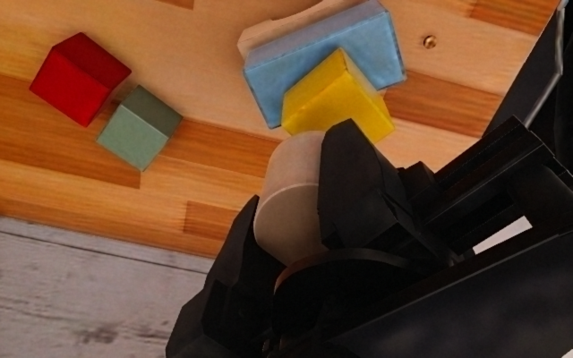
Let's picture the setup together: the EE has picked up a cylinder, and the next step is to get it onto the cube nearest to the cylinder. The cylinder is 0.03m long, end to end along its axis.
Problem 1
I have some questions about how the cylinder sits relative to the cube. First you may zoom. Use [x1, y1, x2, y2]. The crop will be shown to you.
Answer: [170, 0, 420, 250]
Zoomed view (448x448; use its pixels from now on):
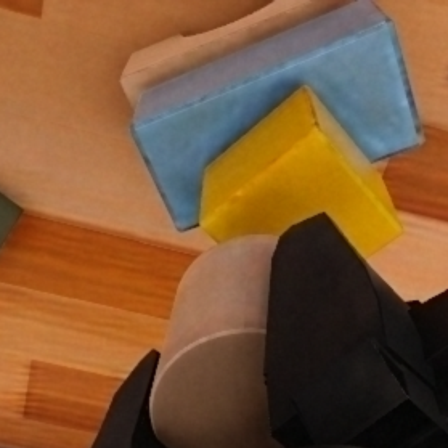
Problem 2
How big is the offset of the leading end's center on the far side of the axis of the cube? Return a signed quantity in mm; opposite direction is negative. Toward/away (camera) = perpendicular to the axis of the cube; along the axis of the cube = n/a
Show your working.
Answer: Leading end at (259, 308), cube at (301, 229)
Gap along the axis ≈ 21.4 mm
Pushed straight on, it lands at (256, 251)
Its miss has a component of 16.3 px to the far side
Scale that way ≈ 4.55 px/mm
Offset = 16.3 / 4.55 = 3.6 mm
So: 3.6
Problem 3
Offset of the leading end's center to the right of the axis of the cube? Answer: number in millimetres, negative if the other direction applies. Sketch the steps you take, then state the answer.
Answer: Leading end at (259, 308), cube at (301, 229)
Gap along the axis ≈ 21.4 mm
Pushed straight on, it lands at (256, 251)
Its miss has a component of 46.9 px left
Scale that way ≈ 5.12 px/mm
Offset = 46.9 / 5.12 = 9.2 mm
So: -9.2
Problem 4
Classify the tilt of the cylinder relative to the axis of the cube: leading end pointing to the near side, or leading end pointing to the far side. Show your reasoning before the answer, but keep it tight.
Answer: Leading end at (259, 308)
30 mm back along its center line: (255, 417)
If it were straight, that would be at (264, 423)
The difference has a component of 7.0 px to the near side
At about 5.49 px/mm, that's 7.0 / 5.49 = 1.3 mm
Its back end leans asin(1.3 / 30) = 2° that way, so its leading end points to the far side
So: Far side
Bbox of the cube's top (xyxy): [196, 126, 407, 317]
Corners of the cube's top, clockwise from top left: (196, 225), (317, 126), (407, 234), (287, 317)
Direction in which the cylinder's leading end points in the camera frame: [0.08, -0.52, 0.85]
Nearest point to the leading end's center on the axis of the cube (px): (310, 285)
